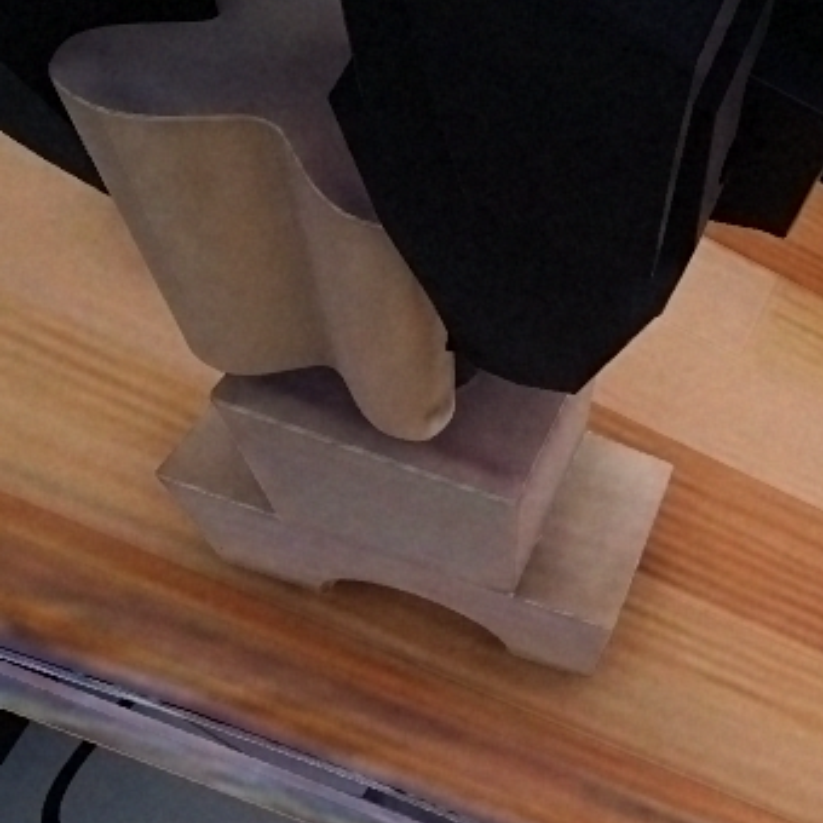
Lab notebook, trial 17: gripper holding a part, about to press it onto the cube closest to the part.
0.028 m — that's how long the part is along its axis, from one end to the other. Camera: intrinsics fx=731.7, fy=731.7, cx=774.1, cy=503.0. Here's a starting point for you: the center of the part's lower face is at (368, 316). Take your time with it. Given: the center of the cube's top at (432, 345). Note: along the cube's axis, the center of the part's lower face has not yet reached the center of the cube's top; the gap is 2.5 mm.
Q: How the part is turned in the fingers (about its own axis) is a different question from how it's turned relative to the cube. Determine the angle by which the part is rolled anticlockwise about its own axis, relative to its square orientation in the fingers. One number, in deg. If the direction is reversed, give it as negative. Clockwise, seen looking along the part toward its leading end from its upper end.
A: 2
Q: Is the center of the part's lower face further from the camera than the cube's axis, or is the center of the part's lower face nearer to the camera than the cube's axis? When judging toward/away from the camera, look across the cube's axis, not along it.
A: Further
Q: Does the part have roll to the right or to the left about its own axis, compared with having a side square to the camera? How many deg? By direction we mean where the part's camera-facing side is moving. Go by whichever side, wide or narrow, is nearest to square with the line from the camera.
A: 33° left
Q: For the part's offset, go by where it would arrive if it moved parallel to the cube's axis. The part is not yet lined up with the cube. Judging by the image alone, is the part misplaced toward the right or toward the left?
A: Toward the left
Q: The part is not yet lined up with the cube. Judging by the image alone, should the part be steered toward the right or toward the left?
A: Toward the right
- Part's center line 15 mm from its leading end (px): (349, 202)
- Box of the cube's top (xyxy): [197, 203, 612, 506]
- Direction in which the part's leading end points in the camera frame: [-0.35, 0.44, 0.83]
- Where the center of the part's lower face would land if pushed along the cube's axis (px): (372, 332)
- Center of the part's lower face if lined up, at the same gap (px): (431, 330)
